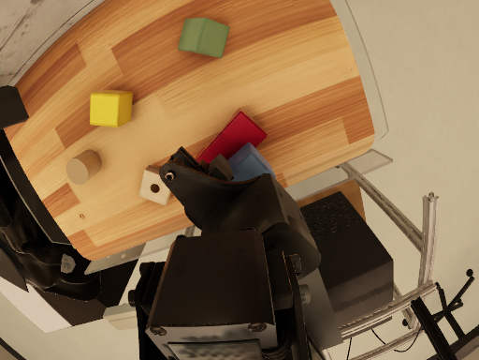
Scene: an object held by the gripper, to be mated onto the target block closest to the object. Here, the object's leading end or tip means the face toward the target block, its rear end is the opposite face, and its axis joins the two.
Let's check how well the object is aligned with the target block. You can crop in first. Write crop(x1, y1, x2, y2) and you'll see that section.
crop(130, 80, 320, 270)
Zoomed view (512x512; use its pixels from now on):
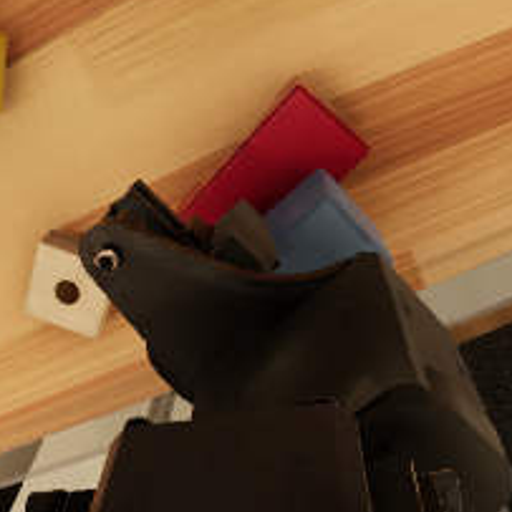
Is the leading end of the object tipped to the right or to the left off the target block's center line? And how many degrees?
1.6° left
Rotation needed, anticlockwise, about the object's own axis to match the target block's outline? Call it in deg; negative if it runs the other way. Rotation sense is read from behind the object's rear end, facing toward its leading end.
5.8
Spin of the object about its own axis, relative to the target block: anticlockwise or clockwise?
clockwise
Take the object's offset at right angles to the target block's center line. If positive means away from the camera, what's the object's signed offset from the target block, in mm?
+21.2 mm
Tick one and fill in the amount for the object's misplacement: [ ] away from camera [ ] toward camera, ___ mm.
Away from camera, 21.2 mm
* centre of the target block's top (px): (266, 191)
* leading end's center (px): (276, 261)
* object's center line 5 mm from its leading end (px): (276, 267)
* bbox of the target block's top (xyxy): [164, 82, 373, 290]
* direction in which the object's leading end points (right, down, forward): [-0.04, -0.40, 0.92]
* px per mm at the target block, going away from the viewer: 3.2
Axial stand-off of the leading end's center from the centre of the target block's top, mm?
Hard to tell at this size: about 0 to 6 mm. A closer look would help.
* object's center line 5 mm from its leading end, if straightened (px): (276, 267)
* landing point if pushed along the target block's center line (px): (276, 258)
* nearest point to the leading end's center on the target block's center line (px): (266, 193)
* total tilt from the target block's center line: 1.6°
